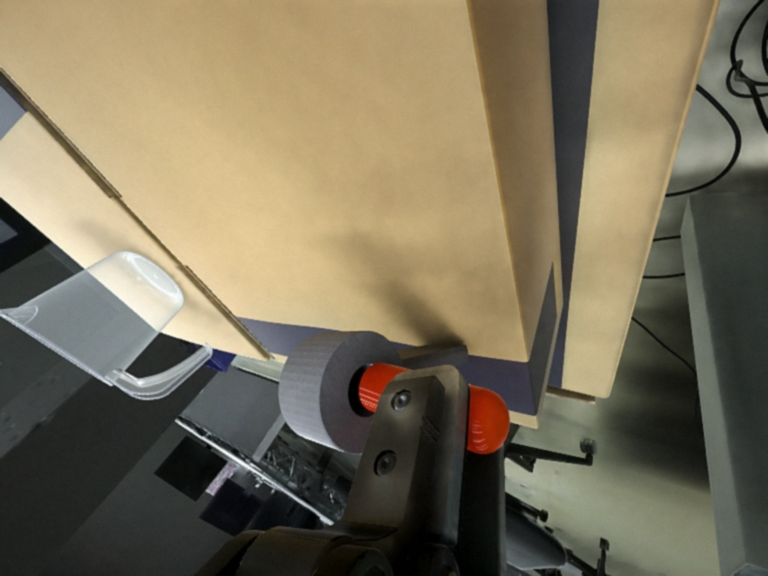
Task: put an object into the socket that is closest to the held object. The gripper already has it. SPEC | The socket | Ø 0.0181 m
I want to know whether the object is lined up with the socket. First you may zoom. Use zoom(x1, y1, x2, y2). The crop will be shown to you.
zoom(290, 230, 540, 480)
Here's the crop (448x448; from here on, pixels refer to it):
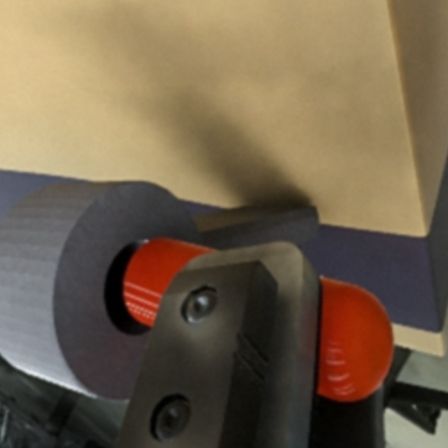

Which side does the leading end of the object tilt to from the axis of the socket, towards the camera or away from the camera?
Away

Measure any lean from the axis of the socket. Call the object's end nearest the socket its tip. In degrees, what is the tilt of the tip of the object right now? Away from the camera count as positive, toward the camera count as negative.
+3.2°

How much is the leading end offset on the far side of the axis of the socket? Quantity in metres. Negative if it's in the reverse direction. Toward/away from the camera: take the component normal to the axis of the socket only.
+0.0016

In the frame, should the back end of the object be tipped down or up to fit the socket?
up

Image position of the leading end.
[155, 279]

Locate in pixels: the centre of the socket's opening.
[139, 287]

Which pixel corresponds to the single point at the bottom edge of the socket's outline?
[132, 335]

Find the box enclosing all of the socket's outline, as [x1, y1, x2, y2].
[103, 240, 171, 335]

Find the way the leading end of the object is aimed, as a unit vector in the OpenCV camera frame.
[-0.66, 0.01, 0.75]

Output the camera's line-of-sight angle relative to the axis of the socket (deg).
43.7 degrees

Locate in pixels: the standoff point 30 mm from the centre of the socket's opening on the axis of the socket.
[265, 305]

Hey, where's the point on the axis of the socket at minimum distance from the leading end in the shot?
[148, 288]

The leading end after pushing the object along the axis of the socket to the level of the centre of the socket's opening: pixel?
[146, 278]

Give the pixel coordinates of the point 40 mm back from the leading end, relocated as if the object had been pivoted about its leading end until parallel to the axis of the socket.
[341, 304]
